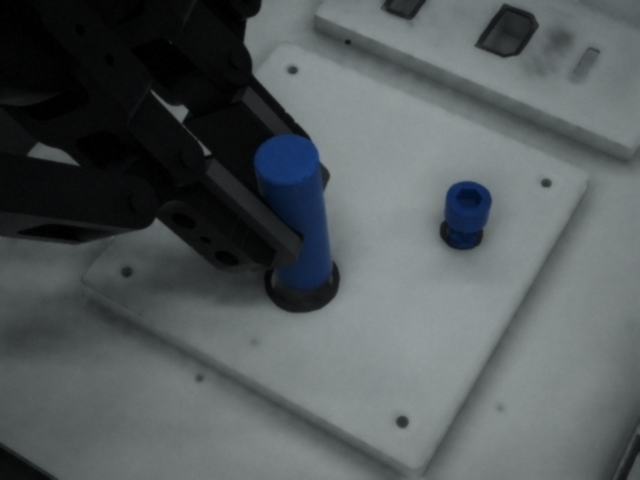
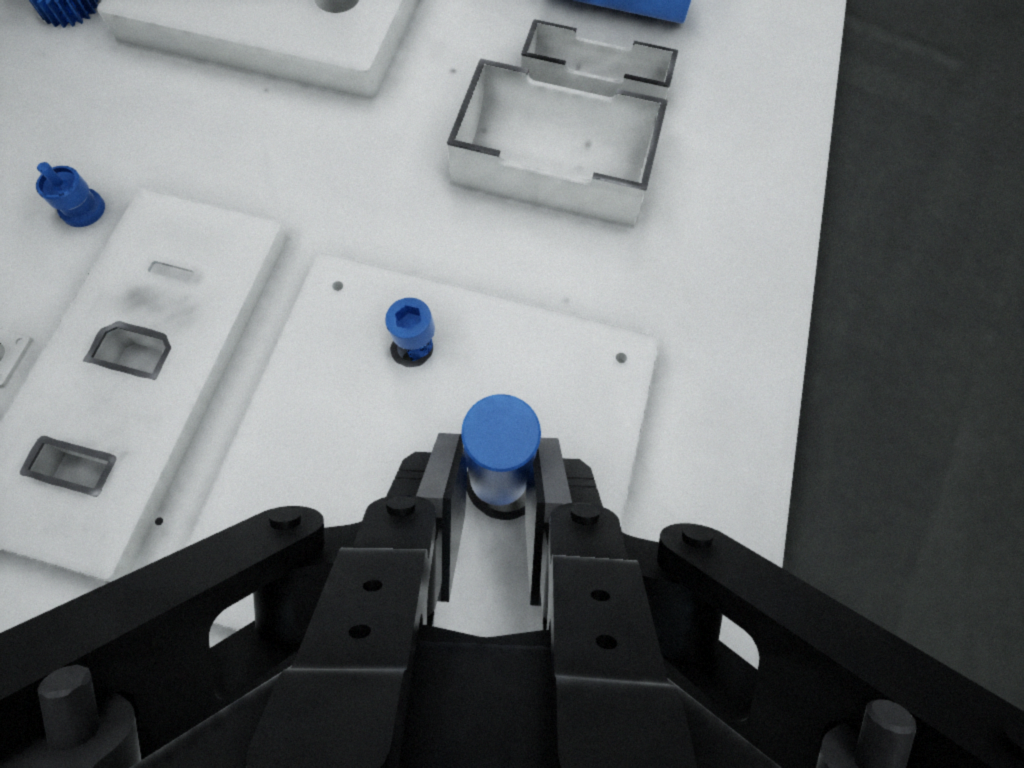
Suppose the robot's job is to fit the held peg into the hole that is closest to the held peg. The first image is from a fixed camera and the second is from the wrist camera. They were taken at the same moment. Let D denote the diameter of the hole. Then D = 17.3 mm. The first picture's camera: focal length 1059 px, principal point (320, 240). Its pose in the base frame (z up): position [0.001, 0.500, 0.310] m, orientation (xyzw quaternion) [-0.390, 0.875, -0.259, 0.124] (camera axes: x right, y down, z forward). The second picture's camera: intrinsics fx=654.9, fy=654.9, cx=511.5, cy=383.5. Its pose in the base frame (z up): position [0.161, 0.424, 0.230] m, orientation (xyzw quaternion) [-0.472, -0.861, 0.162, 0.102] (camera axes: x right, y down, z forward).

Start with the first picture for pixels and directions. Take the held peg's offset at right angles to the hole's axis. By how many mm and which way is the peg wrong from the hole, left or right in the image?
1 mm right
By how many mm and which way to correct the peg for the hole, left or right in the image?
1 mm left
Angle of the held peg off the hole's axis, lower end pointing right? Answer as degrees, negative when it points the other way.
+4
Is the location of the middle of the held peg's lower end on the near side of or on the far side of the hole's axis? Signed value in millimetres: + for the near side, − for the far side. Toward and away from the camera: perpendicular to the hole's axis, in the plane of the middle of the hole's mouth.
-2
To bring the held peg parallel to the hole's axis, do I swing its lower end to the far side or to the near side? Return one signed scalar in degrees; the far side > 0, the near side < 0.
+1
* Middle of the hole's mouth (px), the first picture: (302, 279)
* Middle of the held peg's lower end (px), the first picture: (304, 268)
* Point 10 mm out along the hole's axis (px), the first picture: (301, 261)
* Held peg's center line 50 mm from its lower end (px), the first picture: (286, 157)
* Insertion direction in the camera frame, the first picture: [0.01, 0.55, 0.84]
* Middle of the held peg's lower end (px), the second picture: (499, 476)
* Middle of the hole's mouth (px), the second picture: (506, 480)
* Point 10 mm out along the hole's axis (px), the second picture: (506, 471)
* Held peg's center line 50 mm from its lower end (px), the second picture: (499, 431)
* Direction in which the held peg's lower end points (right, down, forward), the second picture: [-0.02, 0.31, 0.95]
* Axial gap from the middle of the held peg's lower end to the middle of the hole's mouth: 3 mm
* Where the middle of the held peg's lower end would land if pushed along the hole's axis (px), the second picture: (499, 479)
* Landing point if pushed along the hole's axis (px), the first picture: (305, 274)
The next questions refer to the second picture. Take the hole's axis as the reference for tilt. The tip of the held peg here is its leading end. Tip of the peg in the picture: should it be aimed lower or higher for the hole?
lower
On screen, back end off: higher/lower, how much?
Lower, 4°
